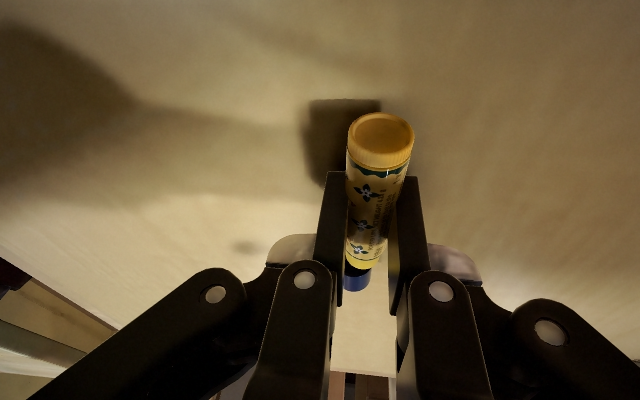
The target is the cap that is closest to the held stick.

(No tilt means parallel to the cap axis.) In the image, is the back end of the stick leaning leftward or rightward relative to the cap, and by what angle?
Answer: Rightward, 2°

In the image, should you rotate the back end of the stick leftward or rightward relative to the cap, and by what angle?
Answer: Leftward, 2°

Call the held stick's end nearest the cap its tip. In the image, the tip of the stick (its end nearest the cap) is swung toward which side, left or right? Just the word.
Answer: left

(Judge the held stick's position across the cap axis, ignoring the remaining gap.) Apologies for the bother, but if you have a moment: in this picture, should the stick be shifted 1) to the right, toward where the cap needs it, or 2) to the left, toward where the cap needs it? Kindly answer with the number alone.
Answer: 2

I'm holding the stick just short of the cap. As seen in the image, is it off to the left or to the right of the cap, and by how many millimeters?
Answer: To the right, 3.4 mm

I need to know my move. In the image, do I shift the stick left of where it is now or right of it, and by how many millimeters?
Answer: Left of it, 3.4 mm

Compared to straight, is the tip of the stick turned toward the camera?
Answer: No

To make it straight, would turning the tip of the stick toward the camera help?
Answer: Yes
